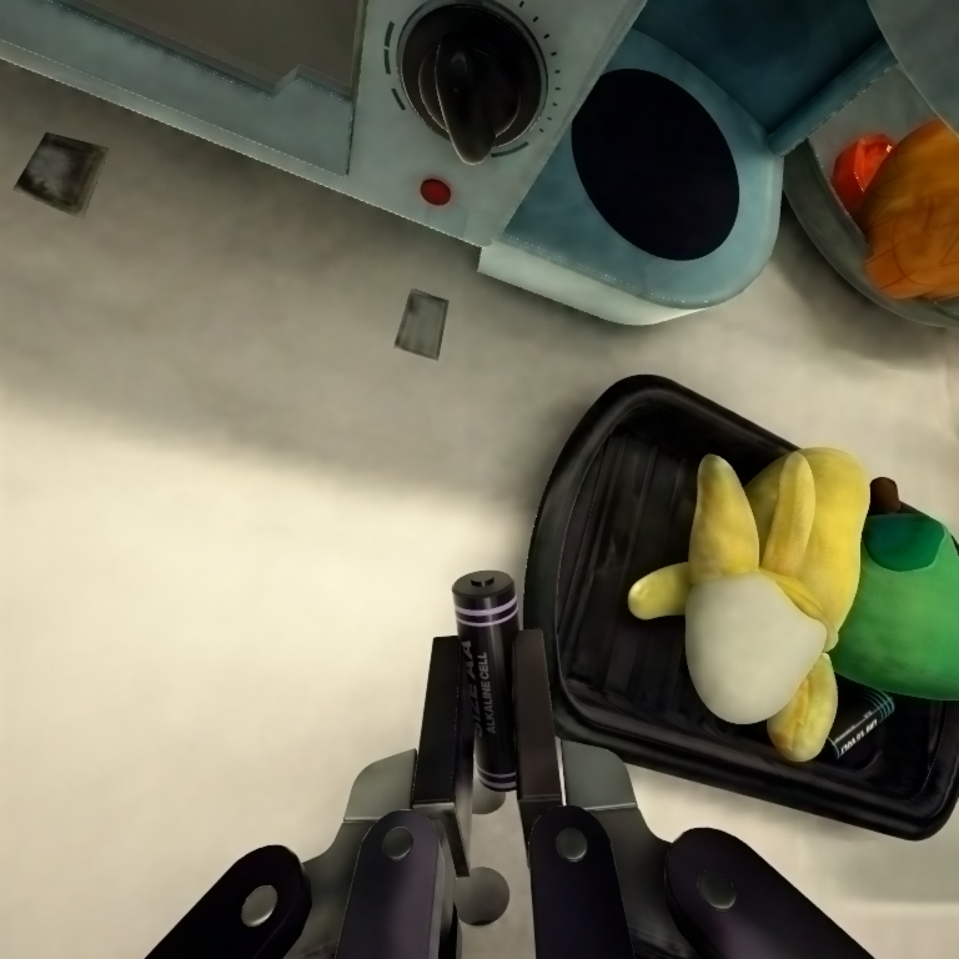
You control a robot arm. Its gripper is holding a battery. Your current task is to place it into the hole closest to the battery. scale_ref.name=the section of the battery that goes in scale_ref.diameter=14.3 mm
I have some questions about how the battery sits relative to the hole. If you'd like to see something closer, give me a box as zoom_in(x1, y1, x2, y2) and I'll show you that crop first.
zoom_in(290, 369, 880, 959)
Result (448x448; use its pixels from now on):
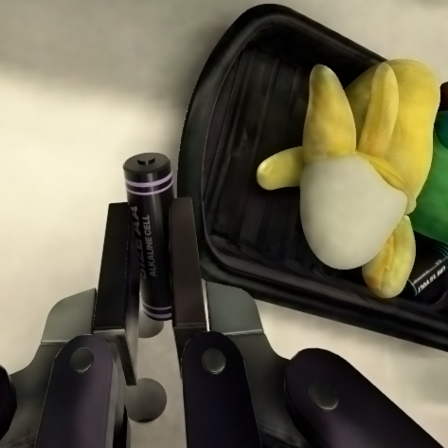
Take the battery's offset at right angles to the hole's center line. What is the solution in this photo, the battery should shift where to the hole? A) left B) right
A
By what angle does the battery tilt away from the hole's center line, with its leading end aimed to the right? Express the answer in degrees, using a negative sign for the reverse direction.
3
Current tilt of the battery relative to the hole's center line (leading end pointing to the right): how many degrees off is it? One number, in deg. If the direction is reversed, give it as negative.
3
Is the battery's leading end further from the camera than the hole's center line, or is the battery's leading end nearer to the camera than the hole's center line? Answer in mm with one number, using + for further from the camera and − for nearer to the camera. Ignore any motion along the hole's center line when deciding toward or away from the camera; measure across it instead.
0.3
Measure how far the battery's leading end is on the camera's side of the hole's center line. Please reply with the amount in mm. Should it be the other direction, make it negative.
-0.3
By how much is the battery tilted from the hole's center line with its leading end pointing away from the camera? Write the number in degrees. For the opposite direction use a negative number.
4
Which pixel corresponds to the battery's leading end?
[163, 304]
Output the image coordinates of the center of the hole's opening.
[144, 399]
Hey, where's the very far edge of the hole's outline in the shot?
[143, 378]
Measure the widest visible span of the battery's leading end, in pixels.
44 px
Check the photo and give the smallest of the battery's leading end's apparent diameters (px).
35 px
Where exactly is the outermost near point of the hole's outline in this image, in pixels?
[144, 422]
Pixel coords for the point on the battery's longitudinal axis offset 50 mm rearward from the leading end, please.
[145, 158]
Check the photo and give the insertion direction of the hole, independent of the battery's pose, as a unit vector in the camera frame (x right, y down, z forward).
[0.06, 0.99, 0.13]
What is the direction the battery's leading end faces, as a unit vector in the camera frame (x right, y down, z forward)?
[0.12, 0.97, 0.21]
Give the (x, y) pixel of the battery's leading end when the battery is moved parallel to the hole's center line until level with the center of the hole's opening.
[169, 396]
